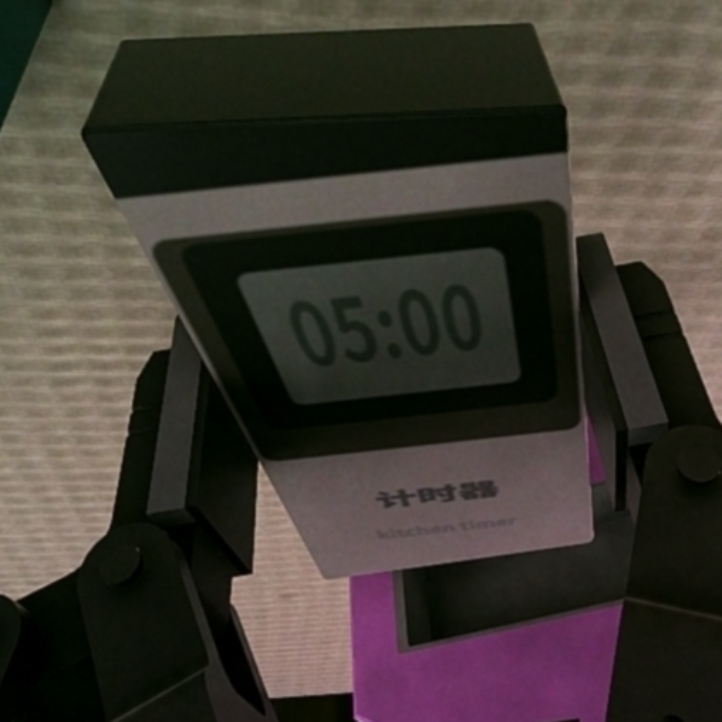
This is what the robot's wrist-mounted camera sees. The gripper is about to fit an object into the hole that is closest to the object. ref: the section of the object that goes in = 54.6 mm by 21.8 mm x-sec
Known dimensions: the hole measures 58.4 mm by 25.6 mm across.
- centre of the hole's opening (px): (529, 559)
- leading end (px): (452, 514)
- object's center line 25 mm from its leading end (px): (437, 442)
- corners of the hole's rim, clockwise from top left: (399, 536), (645, 474), (679, 586), (407, 647)
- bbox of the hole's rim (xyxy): [399, 474, 679, 647]
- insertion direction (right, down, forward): [0.31, 0.60, 0.74]
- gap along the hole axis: 19.0 mm
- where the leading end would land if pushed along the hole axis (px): (478, 550)

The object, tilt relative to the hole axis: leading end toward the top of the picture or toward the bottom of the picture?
down

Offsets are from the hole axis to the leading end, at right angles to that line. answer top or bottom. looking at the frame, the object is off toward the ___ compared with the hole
top

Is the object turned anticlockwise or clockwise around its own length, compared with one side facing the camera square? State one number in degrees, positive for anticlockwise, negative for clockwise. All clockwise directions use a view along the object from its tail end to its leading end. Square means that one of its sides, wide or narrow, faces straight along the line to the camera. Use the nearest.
-5

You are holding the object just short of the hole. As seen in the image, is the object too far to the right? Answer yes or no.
No

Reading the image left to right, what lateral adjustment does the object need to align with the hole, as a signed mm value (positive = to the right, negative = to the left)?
+11.4 mm
